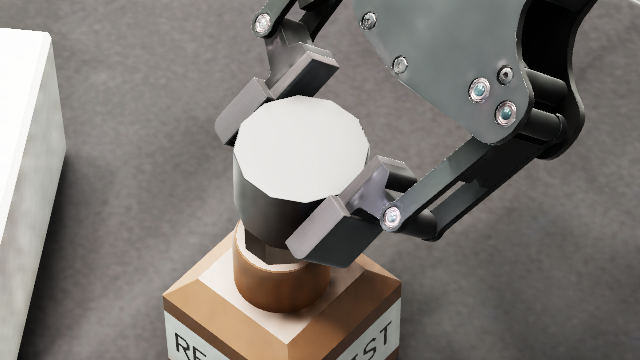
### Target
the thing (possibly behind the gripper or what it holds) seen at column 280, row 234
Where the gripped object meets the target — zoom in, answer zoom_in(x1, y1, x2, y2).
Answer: zoom_in(170, 50, 420, 300)
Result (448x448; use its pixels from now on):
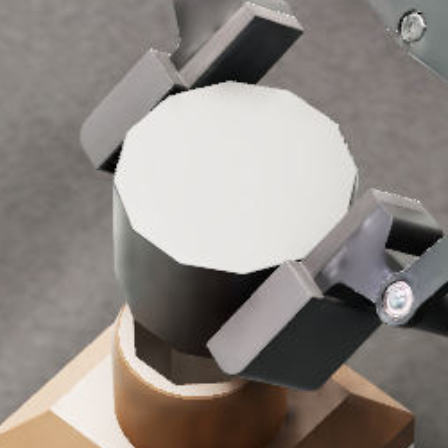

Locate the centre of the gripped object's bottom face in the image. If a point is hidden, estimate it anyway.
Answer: [234, 266]

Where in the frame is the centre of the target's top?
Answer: [198, 330]

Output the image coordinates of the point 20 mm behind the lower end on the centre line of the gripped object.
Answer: [235, 184]

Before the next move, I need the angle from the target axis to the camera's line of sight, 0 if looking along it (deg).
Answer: 35.5 degrees

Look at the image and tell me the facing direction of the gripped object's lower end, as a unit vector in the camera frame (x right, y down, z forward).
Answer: [-0.02, 0.60, 0.80]

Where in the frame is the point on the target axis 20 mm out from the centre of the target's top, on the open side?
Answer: [196, 249]

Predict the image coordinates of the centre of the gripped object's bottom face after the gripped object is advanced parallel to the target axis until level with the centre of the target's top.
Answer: [234, 282]

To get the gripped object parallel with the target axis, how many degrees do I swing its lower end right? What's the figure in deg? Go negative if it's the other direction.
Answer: +1.1

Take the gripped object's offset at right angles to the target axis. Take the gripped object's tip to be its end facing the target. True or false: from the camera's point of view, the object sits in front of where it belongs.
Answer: False
